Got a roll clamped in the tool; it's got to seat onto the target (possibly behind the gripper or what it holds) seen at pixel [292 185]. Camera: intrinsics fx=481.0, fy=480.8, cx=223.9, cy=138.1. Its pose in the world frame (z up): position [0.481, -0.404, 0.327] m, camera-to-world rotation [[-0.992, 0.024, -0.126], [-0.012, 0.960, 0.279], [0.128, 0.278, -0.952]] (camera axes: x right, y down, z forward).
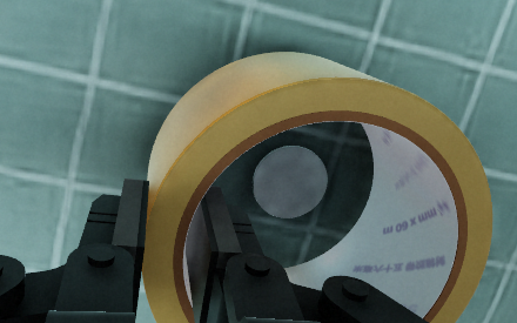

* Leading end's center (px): (277, 181)
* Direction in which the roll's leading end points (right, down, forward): [-0.12, -0.29, 0.95]
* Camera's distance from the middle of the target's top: 18.1 cm
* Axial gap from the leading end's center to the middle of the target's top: 0.4 mm
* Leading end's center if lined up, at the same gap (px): (292, 185)
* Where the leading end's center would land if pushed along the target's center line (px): (277, 180)
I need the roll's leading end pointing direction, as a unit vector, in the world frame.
[-0.01, -0.01, -1.00]
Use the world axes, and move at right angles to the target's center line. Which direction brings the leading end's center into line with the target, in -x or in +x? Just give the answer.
-x
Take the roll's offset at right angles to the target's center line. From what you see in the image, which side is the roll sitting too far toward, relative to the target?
The left
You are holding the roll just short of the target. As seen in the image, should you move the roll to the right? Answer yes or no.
Yes
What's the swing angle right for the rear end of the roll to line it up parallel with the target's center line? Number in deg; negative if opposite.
0
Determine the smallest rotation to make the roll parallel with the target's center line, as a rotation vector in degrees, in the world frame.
[0, 0, 0]
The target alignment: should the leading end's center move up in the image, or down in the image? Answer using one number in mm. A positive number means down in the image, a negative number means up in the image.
2.2
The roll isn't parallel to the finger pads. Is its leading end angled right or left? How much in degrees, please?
Right, 1°
